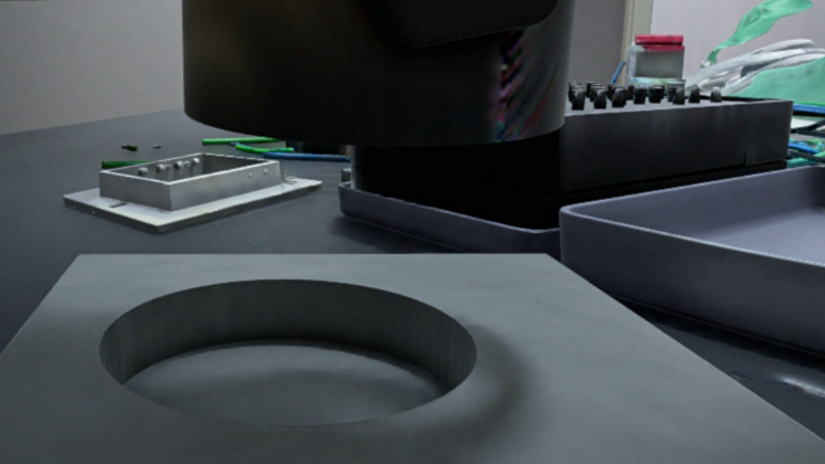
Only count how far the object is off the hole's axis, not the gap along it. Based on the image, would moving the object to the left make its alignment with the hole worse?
No
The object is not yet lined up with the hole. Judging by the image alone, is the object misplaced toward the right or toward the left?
Toward the right
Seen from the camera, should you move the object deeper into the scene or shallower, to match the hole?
Shallower
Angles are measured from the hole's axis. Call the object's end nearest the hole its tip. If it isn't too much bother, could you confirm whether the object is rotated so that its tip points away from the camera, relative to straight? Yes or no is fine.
Yes
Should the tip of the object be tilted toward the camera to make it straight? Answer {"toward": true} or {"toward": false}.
{"toward": true}
